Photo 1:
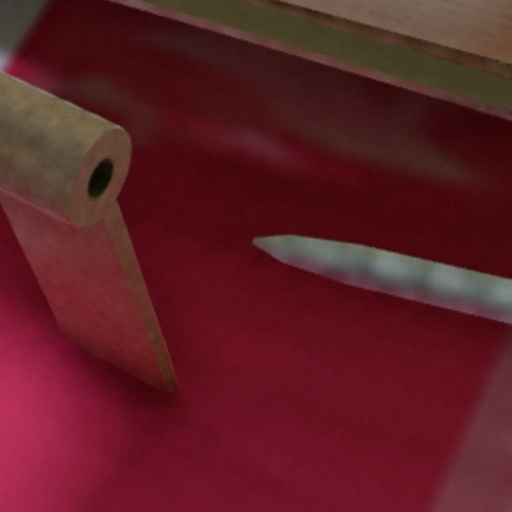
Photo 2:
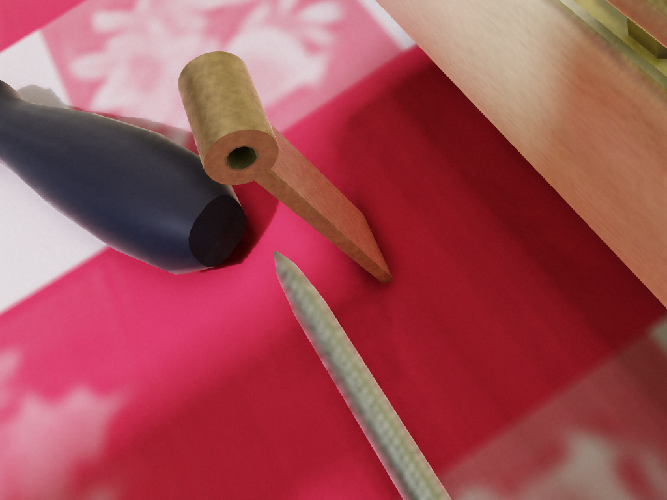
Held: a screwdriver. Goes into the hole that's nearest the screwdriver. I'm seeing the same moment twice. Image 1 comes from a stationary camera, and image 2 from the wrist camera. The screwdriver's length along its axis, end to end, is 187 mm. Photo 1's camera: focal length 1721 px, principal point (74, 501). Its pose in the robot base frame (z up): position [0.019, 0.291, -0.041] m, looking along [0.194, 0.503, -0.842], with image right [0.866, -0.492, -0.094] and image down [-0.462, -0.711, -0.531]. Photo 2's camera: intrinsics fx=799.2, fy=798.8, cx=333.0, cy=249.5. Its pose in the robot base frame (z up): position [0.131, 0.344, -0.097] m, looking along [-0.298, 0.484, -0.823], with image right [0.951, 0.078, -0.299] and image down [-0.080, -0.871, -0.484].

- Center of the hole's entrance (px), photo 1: (100, 178)
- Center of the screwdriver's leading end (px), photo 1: (254, 241)
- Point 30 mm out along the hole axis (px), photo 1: (316, 283)
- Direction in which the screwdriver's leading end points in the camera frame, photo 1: [-0.88, -0.28, 0.39]
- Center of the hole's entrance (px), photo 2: (241, 158)
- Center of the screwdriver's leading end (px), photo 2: (275, 252)
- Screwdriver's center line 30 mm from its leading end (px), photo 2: (370, 406)
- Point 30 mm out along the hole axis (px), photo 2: (294, 304)
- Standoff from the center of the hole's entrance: 21.5 mm
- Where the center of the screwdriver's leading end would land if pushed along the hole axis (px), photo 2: (239, 151)
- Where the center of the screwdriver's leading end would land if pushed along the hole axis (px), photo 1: (100, 167)
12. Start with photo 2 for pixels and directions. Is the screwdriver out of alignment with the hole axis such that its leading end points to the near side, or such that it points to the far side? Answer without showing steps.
Far side
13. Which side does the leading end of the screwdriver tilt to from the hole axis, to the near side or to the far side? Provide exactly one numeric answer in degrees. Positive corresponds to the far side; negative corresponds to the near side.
+8
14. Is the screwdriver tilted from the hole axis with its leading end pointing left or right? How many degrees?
Left, 9°
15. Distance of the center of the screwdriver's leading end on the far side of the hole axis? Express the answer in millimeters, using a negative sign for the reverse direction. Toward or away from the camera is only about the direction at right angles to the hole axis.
-1.7
